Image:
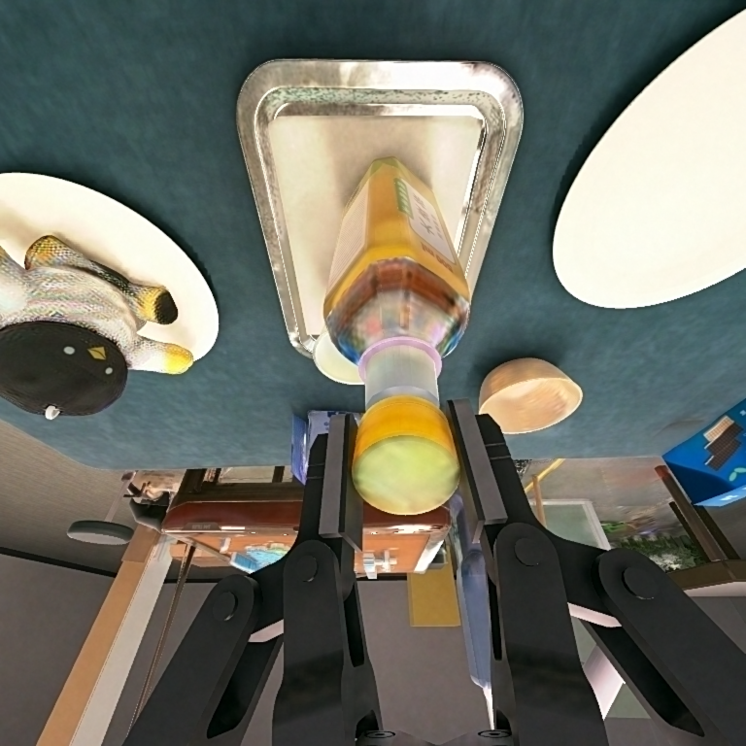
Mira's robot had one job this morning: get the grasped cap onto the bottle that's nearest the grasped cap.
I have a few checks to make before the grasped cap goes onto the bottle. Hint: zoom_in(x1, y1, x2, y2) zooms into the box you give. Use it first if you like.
zoom_in(330, 320, 540, 530)
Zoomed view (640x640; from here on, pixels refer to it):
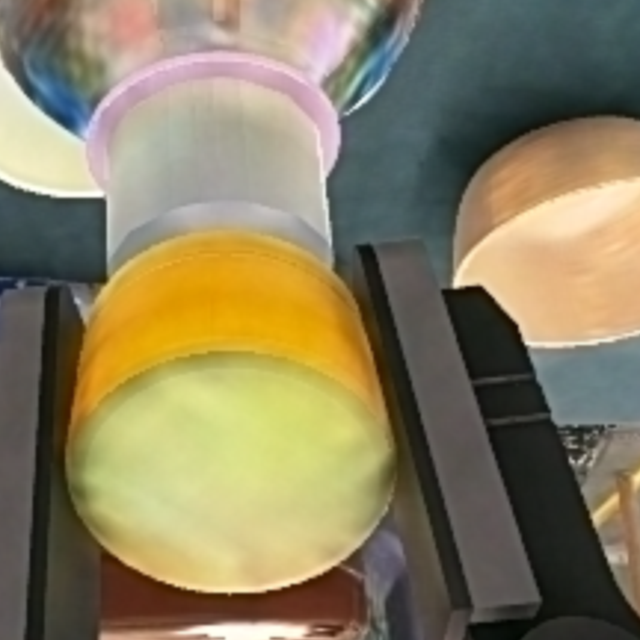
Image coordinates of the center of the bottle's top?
[219, 272]
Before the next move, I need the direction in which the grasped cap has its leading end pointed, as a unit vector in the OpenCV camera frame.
[0.05, -0.43, 0.90]
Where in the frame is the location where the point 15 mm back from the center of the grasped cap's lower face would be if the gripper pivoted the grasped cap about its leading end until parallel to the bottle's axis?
[233, 476]
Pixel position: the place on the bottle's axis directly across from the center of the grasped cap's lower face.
[225, 340]
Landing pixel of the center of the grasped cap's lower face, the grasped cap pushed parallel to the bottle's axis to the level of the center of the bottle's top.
[217, 282]
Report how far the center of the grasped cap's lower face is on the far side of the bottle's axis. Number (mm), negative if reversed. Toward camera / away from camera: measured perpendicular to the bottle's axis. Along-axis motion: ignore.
2
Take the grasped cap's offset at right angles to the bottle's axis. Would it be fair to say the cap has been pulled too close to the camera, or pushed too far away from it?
pushed
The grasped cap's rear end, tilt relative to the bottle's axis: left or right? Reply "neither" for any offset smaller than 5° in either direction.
neither
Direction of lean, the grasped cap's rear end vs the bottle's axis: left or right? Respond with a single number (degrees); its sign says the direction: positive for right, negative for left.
0
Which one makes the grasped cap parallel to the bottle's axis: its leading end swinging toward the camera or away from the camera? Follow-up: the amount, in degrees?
23° toward
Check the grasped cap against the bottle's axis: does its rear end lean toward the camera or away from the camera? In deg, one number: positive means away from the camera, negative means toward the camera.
-23
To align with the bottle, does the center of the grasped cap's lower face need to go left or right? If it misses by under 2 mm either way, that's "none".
none
